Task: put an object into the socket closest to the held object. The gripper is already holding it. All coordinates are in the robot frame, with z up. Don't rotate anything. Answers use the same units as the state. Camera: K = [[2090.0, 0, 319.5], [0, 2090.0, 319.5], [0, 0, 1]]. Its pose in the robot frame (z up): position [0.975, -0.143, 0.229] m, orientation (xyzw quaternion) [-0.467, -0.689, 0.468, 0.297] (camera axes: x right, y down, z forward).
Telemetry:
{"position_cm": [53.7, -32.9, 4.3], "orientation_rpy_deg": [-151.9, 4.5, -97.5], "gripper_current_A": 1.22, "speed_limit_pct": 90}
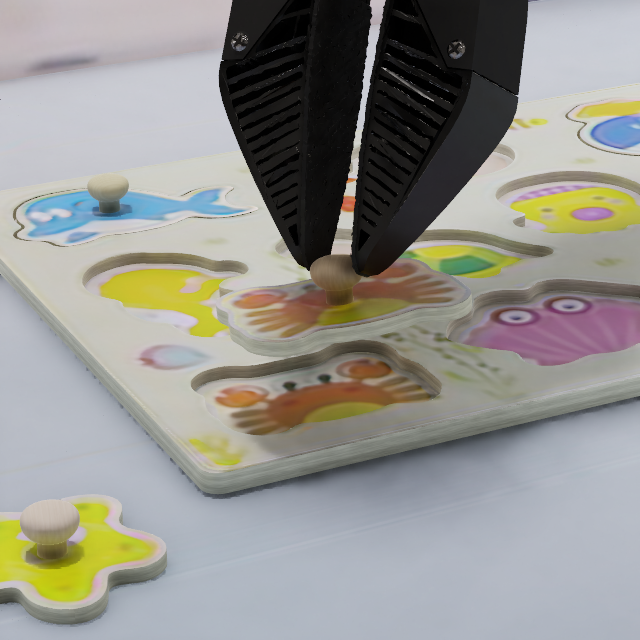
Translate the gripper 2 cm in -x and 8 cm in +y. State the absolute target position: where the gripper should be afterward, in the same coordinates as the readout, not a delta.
[51.7, -24.9, 4.3]
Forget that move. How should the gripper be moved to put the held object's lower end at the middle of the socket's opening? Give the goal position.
[52.8, -34.1, 1.7]
